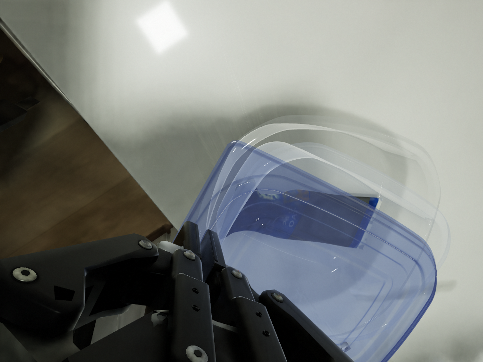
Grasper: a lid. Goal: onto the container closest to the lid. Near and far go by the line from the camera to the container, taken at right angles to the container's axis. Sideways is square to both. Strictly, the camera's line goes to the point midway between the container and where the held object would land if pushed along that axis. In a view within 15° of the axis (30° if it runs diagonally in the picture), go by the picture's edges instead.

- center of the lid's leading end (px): (303, 287)
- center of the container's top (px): (335, 258)
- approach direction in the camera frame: [-0.19, -0.38, 0.90]
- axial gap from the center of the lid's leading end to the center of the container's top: 11.1 mm
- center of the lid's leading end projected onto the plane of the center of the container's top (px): (297, 275)
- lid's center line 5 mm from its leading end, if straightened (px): (306, 293)
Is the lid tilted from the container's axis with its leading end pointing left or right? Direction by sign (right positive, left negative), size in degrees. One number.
+1
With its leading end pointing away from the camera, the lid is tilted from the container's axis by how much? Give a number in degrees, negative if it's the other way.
+6
